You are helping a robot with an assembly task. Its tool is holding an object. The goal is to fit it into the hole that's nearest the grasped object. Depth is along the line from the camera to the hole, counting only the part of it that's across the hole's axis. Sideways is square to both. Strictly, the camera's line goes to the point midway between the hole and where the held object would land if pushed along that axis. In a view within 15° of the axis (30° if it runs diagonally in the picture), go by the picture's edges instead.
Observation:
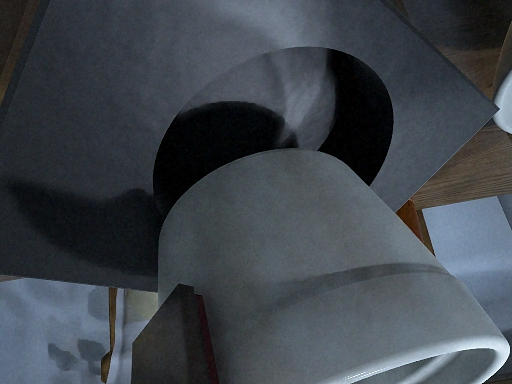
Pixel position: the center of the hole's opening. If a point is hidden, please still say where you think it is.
x=281, y=170
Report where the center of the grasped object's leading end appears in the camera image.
x=261, y=224
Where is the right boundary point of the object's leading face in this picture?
x=353, y=180
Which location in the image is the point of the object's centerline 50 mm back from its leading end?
x=318, y=365
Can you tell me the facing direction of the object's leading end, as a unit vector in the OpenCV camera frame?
[-0.29, -0.70, 0.65]
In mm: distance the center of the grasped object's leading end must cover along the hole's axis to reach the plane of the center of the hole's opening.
3 mm
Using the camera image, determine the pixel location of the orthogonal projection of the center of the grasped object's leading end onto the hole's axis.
x=284, y=176
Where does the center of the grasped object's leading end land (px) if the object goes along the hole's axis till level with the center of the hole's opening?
x=259, y=218
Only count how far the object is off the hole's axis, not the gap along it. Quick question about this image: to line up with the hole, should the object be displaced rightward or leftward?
It should be displaced rightward.
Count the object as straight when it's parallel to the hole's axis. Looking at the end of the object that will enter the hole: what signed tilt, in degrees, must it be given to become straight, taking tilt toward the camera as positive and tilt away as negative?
-2.7°
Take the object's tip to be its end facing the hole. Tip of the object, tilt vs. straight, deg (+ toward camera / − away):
2.7°
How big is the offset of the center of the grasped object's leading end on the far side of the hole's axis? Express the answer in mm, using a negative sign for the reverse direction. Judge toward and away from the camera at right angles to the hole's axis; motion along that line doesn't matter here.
16
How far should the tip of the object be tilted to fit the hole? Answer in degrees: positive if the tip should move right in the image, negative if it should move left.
-3.0°
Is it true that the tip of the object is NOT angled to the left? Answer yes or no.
yes
